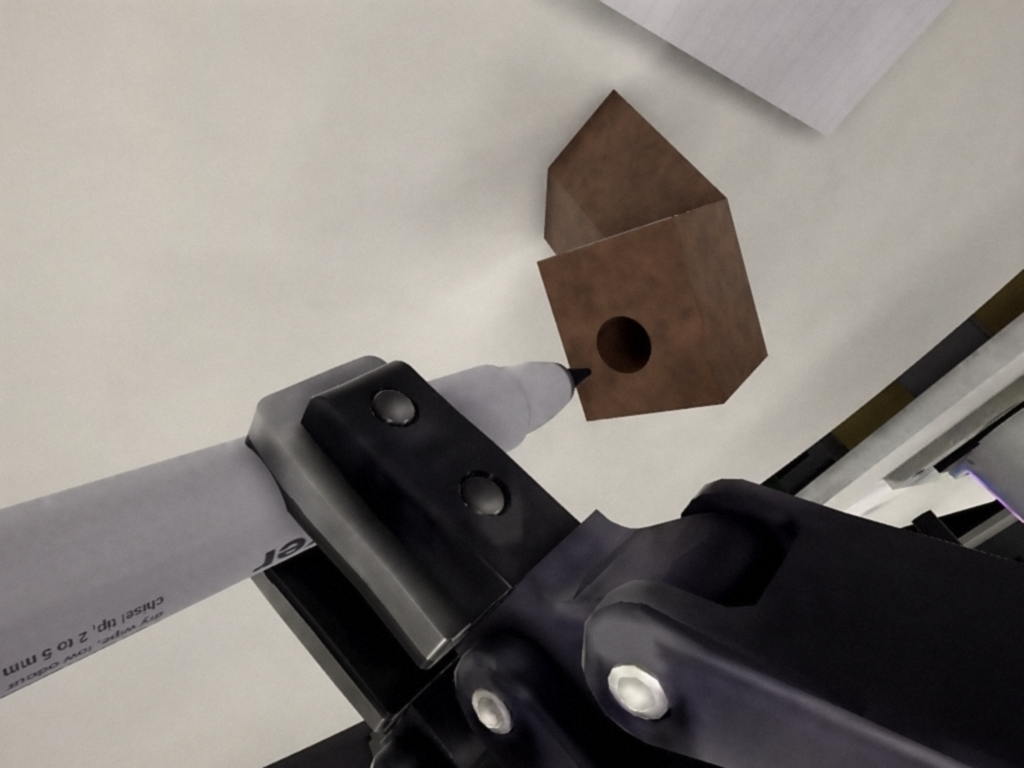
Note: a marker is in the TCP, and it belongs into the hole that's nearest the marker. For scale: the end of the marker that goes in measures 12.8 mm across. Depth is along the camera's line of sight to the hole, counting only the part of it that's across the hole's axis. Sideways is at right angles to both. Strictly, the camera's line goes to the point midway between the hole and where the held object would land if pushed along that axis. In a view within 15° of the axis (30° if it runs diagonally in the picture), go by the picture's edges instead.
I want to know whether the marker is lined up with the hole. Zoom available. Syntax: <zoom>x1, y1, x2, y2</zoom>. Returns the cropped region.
<zoom>450, 240, 710, 500</zoom>
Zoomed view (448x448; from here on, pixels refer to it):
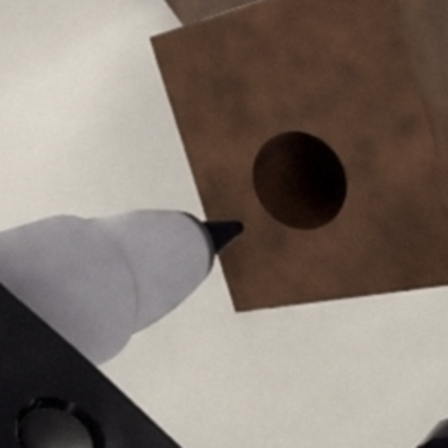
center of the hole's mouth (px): [298, 181]
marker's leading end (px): [229, 230]
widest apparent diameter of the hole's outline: 103 px
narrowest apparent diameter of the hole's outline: 89 px
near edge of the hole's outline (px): [337, 156]
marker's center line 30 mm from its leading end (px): [59, 296]
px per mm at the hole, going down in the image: 7.4
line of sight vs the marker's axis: 38 degrees
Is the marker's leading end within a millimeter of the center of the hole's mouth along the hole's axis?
no
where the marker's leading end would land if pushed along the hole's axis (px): [301, 183]
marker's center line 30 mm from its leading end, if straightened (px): [87, 322]
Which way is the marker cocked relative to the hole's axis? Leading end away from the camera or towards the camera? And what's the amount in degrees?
towards, 3 degrees
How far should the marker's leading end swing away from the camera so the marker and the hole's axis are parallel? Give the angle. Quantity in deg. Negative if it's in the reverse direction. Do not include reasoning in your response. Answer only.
3
